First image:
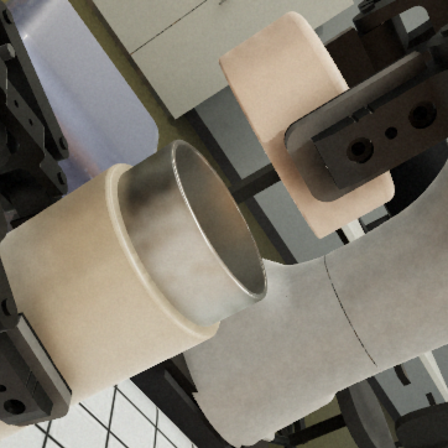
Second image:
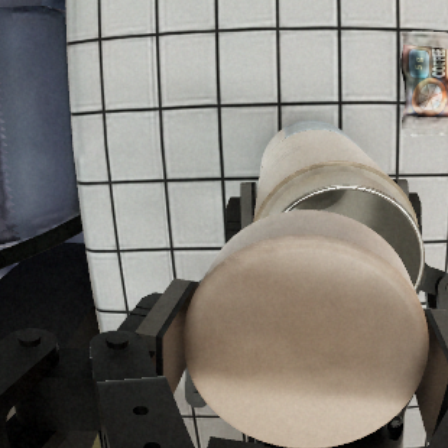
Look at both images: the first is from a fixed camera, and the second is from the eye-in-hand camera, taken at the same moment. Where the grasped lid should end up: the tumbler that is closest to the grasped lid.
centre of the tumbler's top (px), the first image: (223, 218)
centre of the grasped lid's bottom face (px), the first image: (269, 150)
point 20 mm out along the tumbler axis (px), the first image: (279, 186)
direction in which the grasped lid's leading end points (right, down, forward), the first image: [-0.84, 0.47, 0.26]
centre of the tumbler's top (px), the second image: (343, 266)
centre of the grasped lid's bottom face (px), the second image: (307, 313)
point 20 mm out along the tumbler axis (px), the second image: (352, 291)
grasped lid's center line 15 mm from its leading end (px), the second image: (306, 337)
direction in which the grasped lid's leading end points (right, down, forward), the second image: [0.03, -0.25, 0.97]
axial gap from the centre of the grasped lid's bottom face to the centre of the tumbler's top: 21.2 mm
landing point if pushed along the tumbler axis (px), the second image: (303, 284)
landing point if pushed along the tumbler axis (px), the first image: (212, 184)
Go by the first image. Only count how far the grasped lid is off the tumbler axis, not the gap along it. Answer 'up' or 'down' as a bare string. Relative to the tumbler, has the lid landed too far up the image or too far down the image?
up
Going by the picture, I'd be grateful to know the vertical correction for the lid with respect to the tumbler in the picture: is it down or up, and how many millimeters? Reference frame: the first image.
Down, 11.0 mm
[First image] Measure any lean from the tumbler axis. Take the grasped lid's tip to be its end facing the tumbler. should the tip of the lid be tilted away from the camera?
yes
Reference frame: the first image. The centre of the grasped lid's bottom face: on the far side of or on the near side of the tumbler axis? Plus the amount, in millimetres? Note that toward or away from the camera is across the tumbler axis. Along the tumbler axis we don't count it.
9.7 mm to the far side
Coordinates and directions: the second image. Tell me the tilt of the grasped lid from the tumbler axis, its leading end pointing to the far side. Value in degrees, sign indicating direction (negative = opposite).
3
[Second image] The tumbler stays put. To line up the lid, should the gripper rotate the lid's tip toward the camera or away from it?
Rotate the tip 3° toward the camera.
